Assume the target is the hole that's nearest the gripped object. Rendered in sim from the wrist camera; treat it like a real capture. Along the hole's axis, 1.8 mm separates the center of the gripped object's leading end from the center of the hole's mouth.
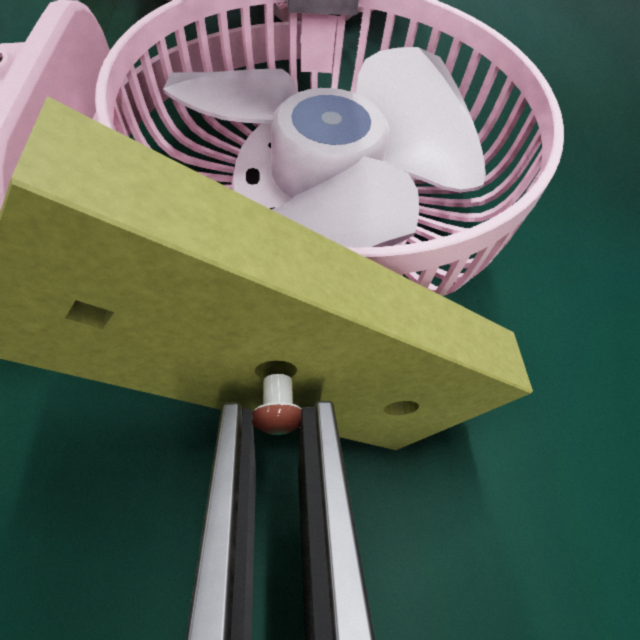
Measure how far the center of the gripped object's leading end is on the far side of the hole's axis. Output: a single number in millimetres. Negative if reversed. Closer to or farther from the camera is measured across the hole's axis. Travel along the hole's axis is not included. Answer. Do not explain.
1.5
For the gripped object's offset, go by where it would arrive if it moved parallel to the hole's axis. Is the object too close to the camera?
No.
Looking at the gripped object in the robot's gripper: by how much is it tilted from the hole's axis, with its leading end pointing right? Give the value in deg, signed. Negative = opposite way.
0
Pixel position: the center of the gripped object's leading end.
[277, 380]
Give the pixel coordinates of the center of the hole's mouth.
[276, 370]
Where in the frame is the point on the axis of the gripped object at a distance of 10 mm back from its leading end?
[278, 419]
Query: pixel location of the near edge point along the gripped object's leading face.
[277, 373]
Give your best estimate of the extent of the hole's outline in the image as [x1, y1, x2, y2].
[254, 360, 296, 380]
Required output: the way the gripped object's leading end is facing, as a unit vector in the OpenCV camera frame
[-0.06, -0.83, 0.56]
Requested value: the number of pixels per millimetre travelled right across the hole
4.2
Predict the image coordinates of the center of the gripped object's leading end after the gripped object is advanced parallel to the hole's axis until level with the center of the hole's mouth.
[277, 373]
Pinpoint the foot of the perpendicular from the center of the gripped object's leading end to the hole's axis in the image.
[276, 377]
